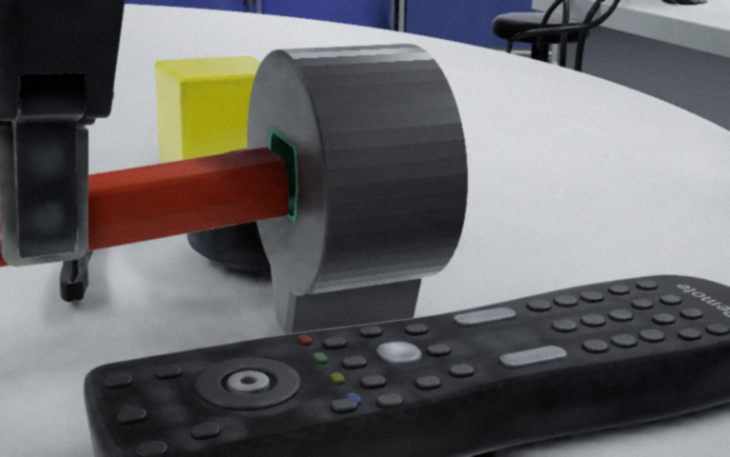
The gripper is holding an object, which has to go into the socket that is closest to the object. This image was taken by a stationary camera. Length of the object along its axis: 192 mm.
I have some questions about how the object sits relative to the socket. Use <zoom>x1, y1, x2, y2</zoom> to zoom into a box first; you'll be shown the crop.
<zoom>90, 110, 350, 370</zoom>
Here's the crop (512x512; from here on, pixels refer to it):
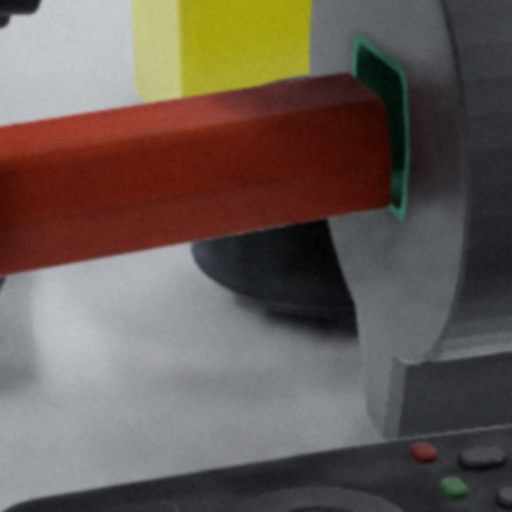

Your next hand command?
Tilt the object's back end 4 degrees up in the image, pivoting on its leading end. Move the object 1.8 mm up in the image and 2.4 mm away from the camera. Then slide it straight in.
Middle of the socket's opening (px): (379, 125)
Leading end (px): (369, 138)
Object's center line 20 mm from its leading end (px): (241, 159)
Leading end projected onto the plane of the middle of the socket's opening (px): (385, 136)
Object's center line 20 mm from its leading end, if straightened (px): (240, 150)
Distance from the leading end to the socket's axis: 3.0 mm
